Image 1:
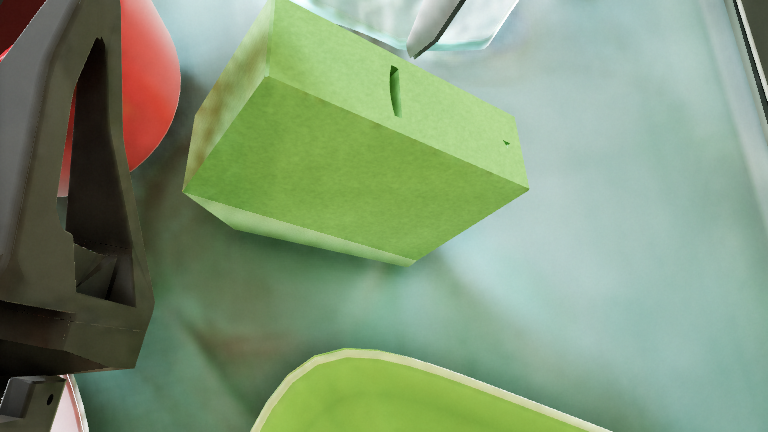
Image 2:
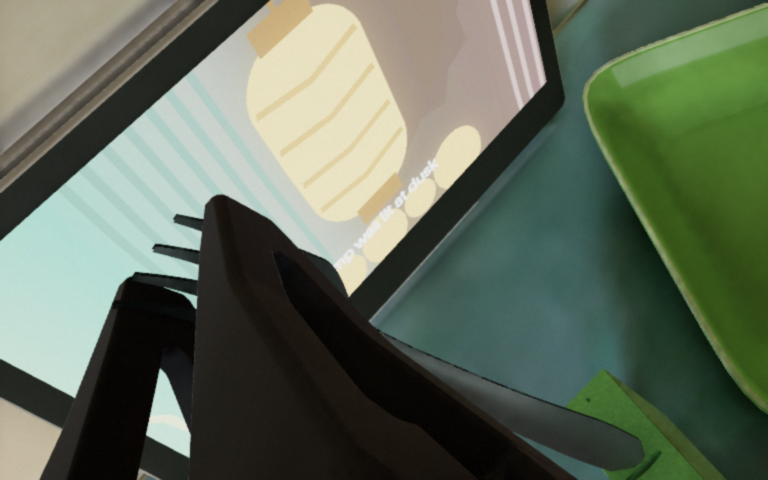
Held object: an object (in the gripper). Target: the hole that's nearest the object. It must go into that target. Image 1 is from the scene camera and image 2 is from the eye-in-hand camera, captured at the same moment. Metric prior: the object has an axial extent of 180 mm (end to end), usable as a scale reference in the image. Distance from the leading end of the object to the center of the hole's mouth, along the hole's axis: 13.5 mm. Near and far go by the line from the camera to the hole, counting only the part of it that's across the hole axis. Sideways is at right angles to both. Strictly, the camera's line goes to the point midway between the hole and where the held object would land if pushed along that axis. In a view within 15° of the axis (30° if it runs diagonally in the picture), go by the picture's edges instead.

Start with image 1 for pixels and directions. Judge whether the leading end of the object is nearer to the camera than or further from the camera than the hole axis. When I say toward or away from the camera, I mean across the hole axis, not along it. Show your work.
Image 1: leading end at (409, 49), hole at (395, 90)
Image 2: leading end at (638, 461), hole at (644, 467)
Let g be the gap along the axis, d the offset away from image 1's camera, and s the offset to the right in image 1
s ≈ -4.0 mm
In image 1 it looks 8.1 mm out along the axis: 0.83 g + 0.56 d + 0.01 s = 8.1
In image 2 it looks -0.6 mm across the axis (down is positive): 0.67 d - 0.74 s = -0.6
Solving: g = 13.4 mm, d = -5.3 mm
Final answer: nearer
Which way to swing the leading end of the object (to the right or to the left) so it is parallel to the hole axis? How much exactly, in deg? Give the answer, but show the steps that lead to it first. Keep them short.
Leading end at (409, 49)
10 mm back along its center line: (433, 11)
If it were straight, that would be at (440, 16)
The difference has a component of 8.2 px to the left
At about 5.15 px/mm, that's 8.2 / 5.15 = 1.6 mm
Its tail end leans asin(1.6 / 10) = 9° that way, so its leading end points to the right
Final answer: left, 9 deg
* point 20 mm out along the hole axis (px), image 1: (451, 33)
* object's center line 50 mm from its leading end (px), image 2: (554, 424)
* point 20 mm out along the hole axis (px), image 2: (611, 445)
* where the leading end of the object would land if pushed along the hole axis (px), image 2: (660, 476)
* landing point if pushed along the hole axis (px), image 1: (373, 87)
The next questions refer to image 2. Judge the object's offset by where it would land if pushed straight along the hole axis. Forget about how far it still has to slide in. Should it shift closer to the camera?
No
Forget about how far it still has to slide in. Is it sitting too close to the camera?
Yes
